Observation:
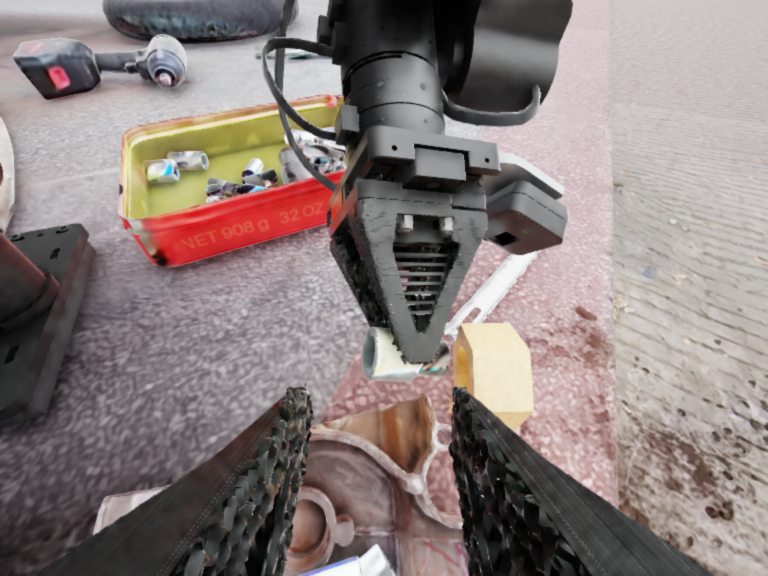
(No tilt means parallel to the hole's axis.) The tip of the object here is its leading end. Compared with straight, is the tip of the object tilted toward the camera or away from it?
The tip is tilted 20° away from the camera.
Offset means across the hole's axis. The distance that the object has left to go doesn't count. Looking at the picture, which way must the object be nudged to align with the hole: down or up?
Down
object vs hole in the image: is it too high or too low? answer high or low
high
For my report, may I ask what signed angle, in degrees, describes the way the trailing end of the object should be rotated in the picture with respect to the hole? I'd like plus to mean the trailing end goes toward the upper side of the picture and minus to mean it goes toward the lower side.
-4°
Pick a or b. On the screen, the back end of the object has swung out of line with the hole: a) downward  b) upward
b
